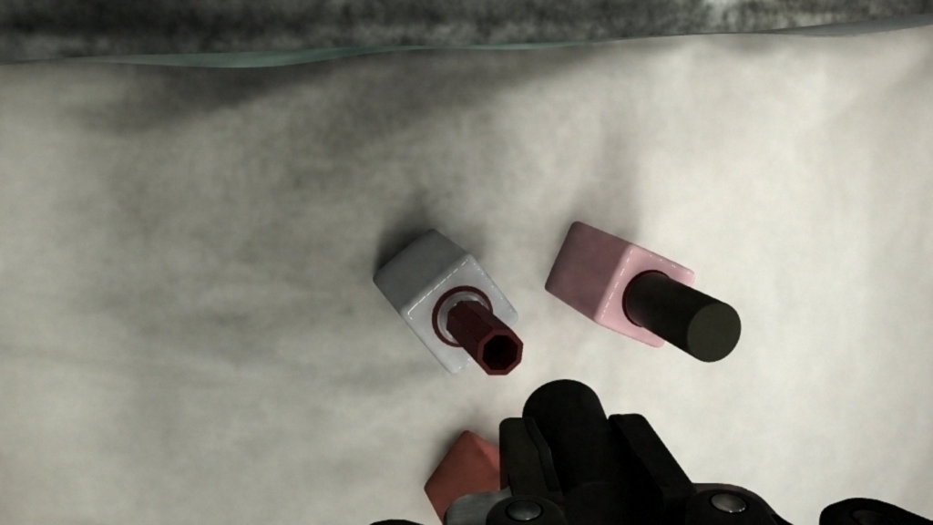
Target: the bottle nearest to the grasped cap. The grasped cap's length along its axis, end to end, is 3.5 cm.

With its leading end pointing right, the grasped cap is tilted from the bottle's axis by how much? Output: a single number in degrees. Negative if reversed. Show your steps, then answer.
Leading end at (561, 413)
30 mm back along its center line: (590, 504)
If it were straight, that would be at (629, 478)
The difference has a component of 35.2 px left
At about 5.19 px/mm, that's 35.2 / 5.19 = 6.8 mm
Its back end leans asin(6.8 / 30) = 13° that way, so its leading end points right
=> 13
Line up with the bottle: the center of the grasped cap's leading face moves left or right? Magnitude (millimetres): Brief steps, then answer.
Leading end at (561, 413), bottle at (500, 352)
Gap along the axis ≈ 36.6 mm
Pushed straight on, it lands at (503, 357)
Its miss has a component of 3.4 px right
Scale that way ≈ 3.79 px/mm
Offset = 3.4 / 3.79 = 0.9 mm
=> left, 0.9 mm
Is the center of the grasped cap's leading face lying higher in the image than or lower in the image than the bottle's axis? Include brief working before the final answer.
Leading end at (561, 413), bottle at (500, 352)
Gap along the axis ≈ 36.6 mm
Pushed straight on, it lands at (503, 357)
Its miss has a component of 5.9 px down in the image
Scale that way ≈ 3.8 px/mm
Offset = 5.9 / 3.8 = 1.6 mm
=> lower
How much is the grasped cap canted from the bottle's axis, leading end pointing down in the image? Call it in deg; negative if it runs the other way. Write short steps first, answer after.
Leading end at (561, 413)
30 mm back along its center line: (590, 504)
If it were straight, that would be at (629, 478)
The difference has a component of 23.2 px down in the image
At about 5.16 px/mm, that's 23.2 / 5.16 = 4.5 mm
Its back end leans asin(4.5 / 30) = 9° that way, so its leading end points up in the image
=> -9
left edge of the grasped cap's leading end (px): (521, 413)
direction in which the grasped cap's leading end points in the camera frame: [-0.07, -0.37, 0.93]
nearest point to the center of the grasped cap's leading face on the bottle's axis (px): (557, 407)
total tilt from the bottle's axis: 16°
